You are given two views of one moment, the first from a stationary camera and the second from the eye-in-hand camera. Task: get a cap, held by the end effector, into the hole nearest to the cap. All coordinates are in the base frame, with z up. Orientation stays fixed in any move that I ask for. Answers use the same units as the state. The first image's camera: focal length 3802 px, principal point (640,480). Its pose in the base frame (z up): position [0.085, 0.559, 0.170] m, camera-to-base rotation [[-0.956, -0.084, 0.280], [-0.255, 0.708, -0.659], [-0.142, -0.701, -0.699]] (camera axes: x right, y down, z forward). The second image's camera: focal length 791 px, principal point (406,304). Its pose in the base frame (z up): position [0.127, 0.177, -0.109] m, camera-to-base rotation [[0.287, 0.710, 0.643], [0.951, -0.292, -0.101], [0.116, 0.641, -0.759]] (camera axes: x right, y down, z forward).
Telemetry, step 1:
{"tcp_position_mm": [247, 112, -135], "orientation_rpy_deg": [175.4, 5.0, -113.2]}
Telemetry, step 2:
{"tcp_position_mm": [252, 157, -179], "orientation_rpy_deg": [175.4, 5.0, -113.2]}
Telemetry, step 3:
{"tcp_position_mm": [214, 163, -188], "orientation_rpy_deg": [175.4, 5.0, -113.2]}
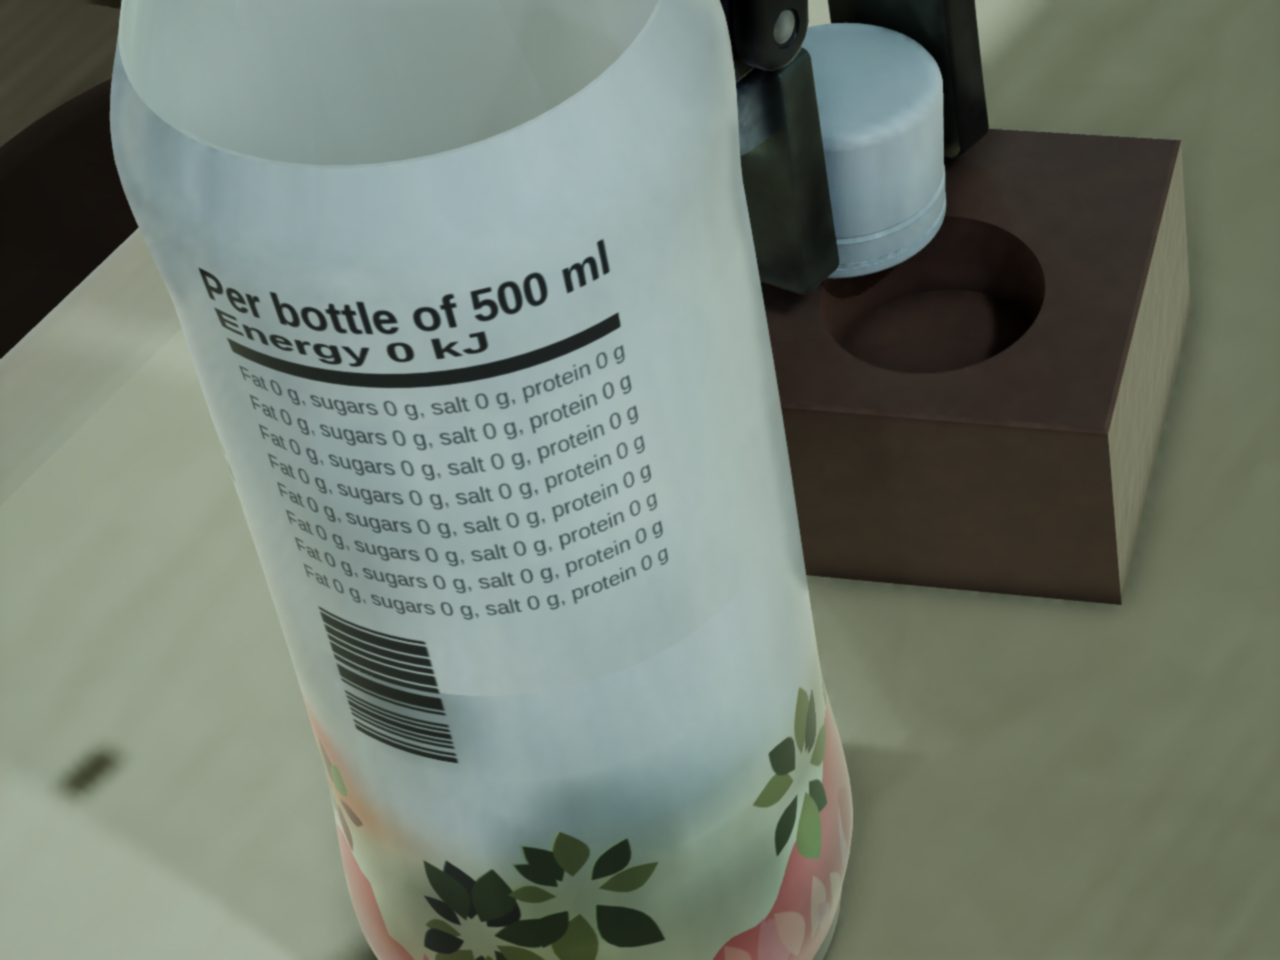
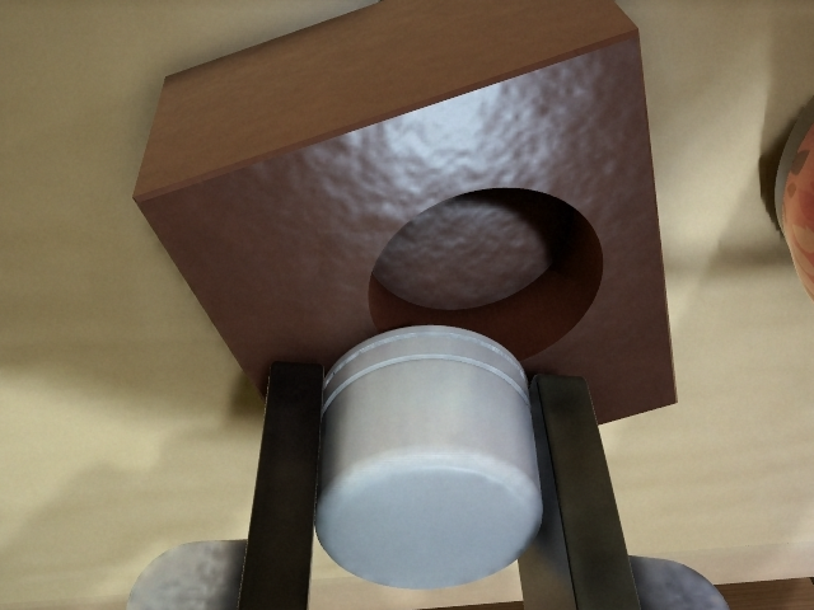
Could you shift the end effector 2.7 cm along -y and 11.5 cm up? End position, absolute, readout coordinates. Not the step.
[214, 136, -73]
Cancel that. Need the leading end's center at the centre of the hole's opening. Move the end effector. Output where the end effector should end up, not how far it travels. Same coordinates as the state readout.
[197, 177, -189]
